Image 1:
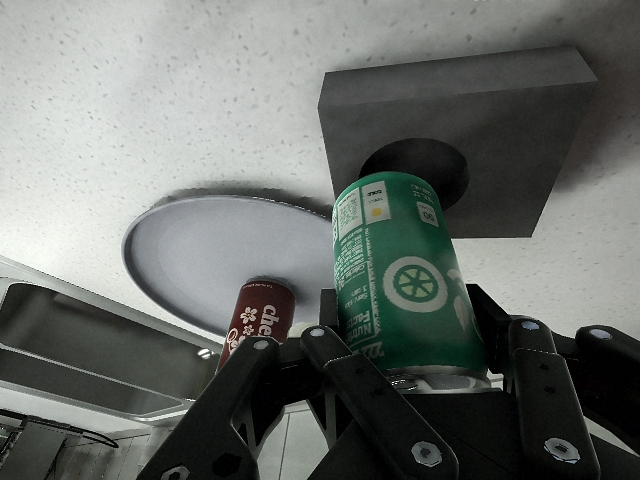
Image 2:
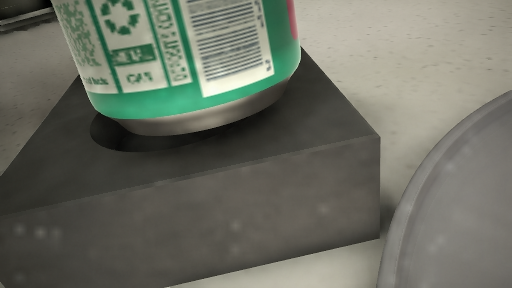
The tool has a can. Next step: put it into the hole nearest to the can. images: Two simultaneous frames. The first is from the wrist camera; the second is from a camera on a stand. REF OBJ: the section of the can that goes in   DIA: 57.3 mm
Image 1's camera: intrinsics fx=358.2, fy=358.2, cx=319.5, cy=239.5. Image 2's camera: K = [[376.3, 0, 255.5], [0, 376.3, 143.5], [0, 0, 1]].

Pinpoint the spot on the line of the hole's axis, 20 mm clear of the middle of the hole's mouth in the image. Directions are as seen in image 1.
[413, 210]
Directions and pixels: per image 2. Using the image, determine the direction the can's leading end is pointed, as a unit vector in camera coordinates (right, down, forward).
[0.19, 0.89, 0.41]
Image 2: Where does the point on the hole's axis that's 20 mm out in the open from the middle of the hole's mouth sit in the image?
[162, 42]
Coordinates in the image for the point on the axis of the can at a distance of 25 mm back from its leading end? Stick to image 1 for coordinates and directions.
[388, 236]
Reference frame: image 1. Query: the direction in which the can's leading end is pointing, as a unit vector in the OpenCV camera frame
[0.00, -0.76, 0.65]
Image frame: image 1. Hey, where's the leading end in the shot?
[382, 203]
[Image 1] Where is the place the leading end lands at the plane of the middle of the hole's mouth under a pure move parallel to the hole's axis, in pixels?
[383, 196]
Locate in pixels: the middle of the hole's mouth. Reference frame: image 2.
[180, 102]
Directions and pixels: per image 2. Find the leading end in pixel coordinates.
[205, 102]
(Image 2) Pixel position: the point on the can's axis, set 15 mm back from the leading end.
[192, 50]
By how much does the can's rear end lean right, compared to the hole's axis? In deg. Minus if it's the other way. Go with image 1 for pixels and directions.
7
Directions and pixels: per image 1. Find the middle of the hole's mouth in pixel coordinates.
[412, 183]
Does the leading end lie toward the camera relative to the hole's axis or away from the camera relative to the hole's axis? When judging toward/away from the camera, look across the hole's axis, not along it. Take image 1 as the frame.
away
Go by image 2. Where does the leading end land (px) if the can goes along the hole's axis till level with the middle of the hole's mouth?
[209, 117]
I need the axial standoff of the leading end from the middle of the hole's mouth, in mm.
5.0
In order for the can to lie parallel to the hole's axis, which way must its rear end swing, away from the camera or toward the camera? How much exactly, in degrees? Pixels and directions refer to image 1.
1° away
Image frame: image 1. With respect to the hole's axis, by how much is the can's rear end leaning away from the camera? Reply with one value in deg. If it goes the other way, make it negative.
-1
